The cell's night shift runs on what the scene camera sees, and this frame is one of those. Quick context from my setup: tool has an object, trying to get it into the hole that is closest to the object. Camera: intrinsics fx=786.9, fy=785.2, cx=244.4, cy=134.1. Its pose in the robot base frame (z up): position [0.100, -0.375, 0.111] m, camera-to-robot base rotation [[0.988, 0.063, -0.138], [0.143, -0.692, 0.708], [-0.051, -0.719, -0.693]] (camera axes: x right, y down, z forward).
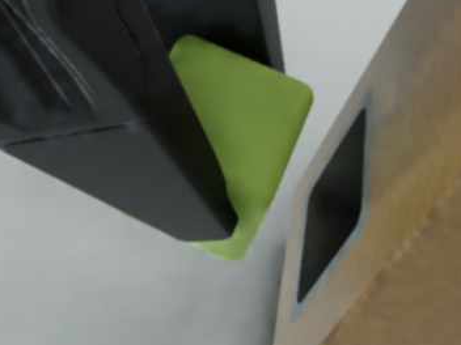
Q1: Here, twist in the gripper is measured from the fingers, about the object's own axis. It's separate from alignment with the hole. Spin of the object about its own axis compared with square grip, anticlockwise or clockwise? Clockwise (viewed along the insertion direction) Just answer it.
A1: Clockwise
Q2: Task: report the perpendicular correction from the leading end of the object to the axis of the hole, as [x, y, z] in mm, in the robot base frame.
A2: [0.1, -2.1, 0.2]
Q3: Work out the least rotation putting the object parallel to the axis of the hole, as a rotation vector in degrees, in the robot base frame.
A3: [4, 3, 9]
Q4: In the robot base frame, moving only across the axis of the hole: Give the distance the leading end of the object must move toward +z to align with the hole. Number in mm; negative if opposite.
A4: 0.2
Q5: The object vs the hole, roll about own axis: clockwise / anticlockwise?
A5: Clockwise
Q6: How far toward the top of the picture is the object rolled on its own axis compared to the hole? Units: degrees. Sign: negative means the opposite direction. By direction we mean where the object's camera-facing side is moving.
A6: -13
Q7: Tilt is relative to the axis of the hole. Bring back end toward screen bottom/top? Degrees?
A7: Toward screen bottom, 5°
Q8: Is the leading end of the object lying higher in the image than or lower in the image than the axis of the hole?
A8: Higher
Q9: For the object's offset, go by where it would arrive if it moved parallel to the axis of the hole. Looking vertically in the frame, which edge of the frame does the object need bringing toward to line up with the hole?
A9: The bottom edge
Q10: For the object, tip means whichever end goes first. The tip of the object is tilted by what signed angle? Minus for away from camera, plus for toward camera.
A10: +9°
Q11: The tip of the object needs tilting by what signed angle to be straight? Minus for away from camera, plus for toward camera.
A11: -9°
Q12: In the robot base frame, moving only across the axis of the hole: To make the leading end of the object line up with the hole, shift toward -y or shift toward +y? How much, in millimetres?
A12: 2.1 mm -y
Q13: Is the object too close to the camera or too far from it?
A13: Too far
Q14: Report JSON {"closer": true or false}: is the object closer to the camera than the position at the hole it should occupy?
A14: {"closer": false}
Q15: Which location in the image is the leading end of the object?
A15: (279, 179)
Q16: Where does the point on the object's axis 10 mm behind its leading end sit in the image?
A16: (227, 157)
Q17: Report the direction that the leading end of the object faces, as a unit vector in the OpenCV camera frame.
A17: [0.92, 0.39, -0.04]
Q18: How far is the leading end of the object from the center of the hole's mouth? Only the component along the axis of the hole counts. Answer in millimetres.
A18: 10.0 mm
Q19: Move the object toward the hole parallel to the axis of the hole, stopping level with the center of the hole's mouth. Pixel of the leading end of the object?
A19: (331, 197)
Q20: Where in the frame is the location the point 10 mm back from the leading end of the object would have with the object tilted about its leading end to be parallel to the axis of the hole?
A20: (226, 161)
